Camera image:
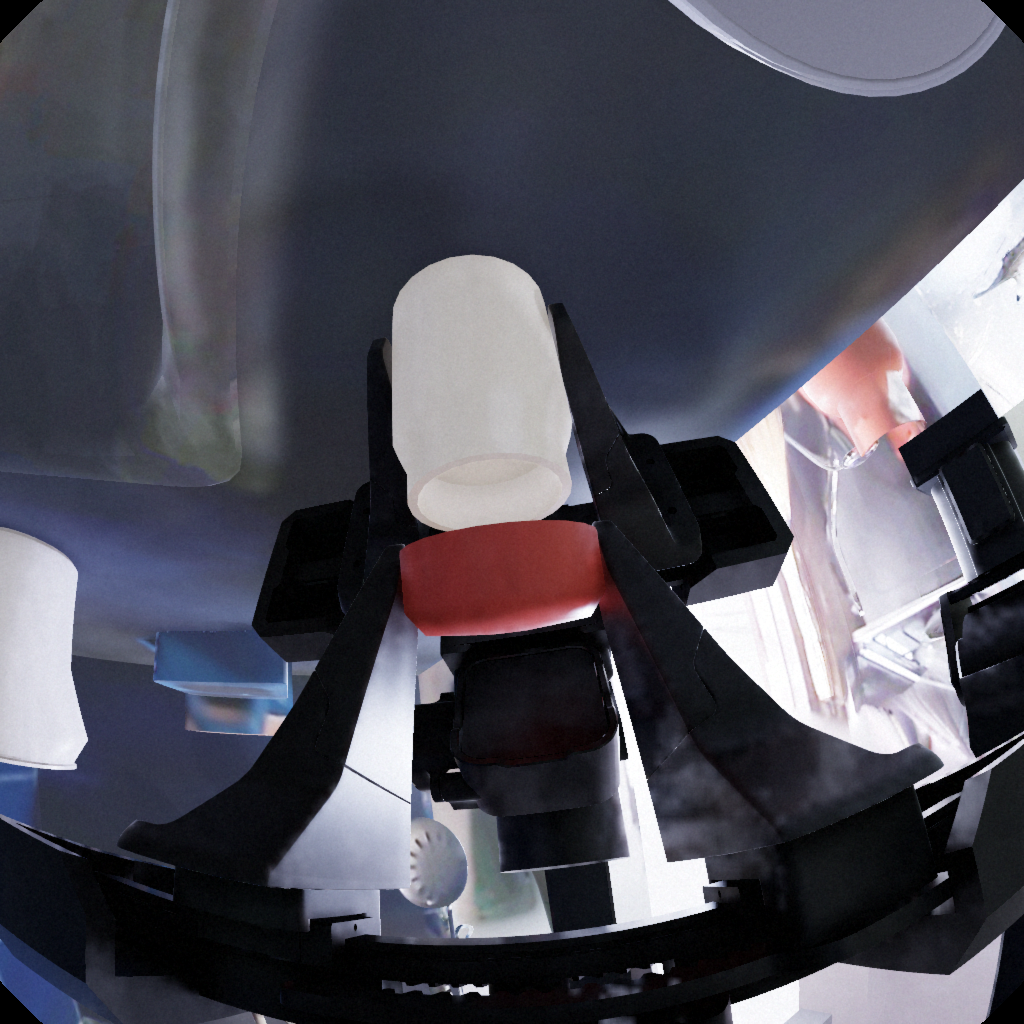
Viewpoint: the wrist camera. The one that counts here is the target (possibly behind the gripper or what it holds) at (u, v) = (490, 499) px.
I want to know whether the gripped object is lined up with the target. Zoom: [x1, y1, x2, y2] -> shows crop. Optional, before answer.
[350, 350, 700, 700]
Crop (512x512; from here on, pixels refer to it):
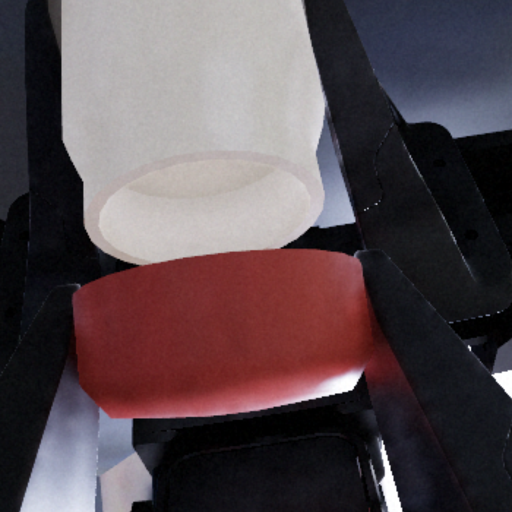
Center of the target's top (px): (205, 218)
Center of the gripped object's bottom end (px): (217, 288)
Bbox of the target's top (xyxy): [85, 151, 322, 269]
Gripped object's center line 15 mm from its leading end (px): (230, 392)
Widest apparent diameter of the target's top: 240 px
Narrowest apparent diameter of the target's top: 114 px
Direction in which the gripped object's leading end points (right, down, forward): [-0.12, -0.96, 0.26]
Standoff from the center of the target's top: 0.8 cm
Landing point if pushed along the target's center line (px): (211, 239)
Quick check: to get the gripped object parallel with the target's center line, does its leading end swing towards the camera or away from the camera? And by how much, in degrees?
Away, 11 degrees
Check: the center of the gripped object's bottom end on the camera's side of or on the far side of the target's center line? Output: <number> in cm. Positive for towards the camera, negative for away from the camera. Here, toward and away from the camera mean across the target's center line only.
-0.7
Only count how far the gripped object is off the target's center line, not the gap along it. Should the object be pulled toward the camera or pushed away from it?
pulled
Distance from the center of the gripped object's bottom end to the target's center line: 0.7 cm
